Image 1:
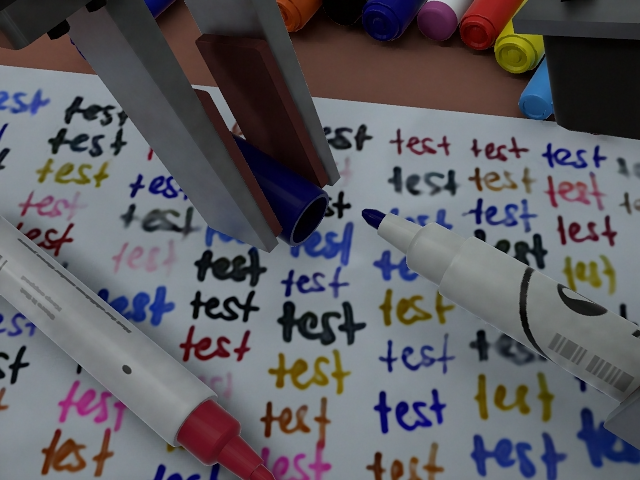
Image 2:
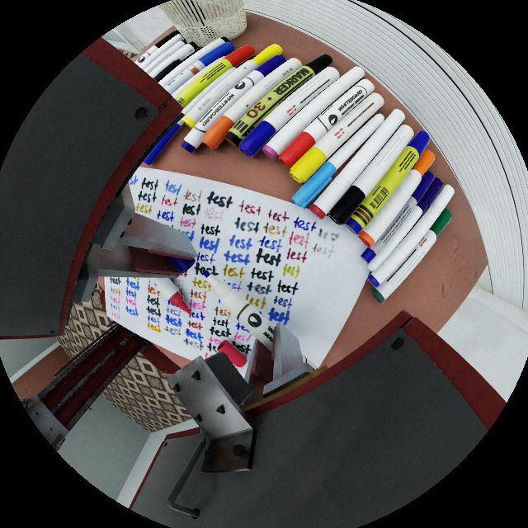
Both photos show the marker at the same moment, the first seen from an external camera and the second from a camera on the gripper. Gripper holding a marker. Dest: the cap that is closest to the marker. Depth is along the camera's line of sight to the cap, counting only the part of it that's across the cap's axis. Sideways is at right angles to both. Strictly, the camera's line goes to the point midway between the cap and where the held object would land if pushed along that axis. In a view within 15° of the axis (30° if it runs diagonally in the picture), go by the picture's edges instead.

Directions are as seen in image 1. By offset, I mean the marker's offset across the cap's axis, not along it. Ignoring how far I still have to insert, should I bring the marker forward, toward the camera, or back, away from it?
I should bring it forward.

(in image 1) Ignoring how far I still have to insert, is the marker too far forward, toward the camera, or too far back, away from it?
It's too far back.

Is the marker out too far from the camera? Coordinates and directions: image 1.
Yes

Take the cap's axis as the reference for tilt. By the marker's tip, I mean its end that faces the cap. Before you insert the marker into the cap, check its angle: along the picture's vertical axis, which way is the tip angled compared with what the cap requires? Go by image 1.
Down

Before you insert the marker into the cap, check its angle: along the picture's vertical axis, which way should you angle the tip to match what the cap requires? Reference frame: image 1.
Up

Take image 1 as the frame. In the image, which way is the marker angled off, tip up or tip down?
Tip down

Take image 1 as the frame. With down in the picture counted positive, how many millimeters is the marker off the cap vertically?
-9.1 mm

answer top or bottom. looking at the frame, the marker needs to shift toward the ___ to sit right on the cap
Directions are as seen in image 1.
bottom

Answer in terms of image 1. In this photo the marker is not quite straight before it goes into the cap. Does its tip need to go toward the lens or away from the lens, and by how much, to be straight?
Toward the lens, 2.1°

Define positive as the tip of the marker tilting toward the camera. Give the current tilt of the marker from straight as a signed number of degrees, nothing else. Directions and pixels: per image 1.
-2.1

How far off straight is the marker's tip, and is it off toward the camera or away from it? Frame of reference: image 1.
2.1°, away from the camera
